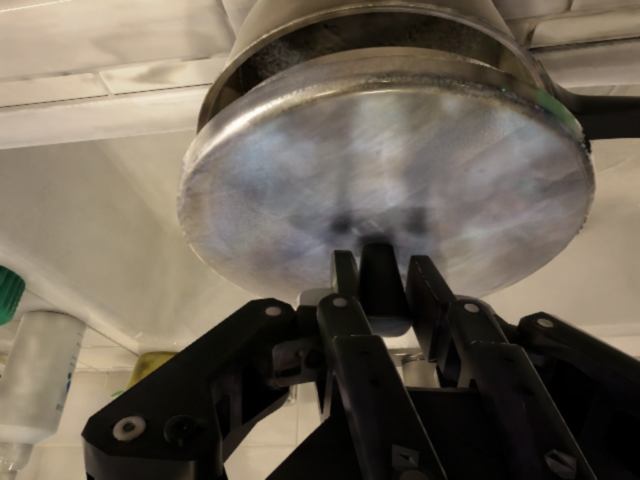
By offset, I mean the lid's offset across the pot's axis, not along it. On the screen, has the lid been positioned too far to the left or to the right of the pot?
It has been positioned too far to the right.
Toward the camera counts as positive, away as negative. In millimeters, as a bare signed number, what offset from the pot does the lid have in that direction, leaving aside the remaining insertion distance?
11.2
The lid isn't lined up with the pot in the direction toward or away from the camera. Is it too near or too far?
Too near
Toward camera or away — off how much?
11.2 mm toward the camera.
